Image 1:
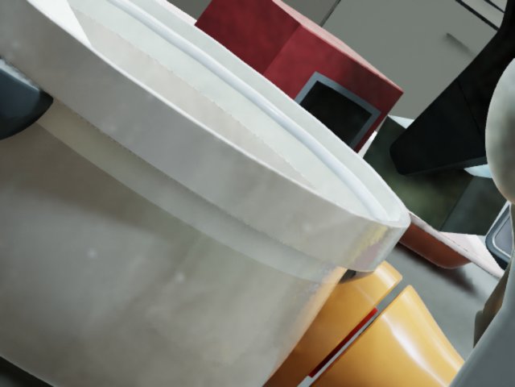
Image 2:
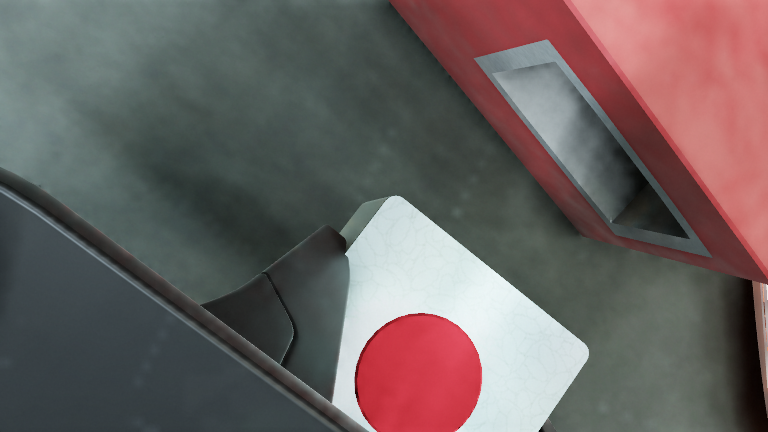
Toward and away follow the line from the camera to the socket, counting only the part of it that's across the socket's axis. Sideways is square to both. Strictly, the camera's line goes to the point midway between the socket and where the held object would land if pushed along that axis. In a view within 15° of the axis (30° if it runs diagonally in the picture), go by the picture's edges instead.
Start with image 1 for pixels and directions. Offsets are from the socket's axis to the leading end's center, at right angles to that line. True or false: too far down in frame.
False
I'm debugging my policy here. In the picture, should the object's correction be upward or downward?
Downward
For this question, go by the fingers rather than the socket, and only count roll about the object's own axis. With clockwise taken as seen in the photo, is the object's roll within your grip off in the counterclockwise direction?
Yes
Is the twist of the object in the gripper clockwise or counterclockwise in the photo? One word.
counterclockwise
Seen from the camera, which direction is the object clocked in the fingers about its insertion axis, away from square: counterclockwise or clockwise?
counterclockwise
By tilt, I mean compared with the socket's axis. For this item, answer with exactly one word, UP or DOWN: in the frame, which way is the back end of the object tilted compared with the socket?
UP
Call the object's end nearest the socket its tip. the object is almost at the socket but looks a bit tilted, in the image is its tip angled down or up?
its tip is angled down.
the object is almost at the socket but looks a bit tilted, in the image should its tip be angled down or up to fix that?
its tip should be angled up.
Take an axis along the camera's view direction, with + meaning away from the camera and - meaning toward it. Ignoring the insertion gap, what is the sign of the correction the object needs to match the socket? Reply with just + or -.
+
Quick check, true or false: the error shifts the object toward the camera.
True
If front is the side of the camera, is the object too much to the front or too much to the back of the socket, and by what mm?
Too much to the front, 5.7 mm.
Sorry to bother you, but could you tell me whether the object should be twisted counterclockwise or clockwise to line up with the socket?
Clockwise
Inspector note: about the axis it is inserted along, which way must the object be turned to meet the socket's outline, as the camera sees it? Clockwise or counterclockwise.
clockwise
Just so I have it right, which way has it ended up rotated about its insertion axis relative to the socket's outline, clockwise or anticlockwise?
Anticlockwise
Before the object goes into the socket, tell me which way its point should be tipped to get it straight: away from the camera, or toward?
Away
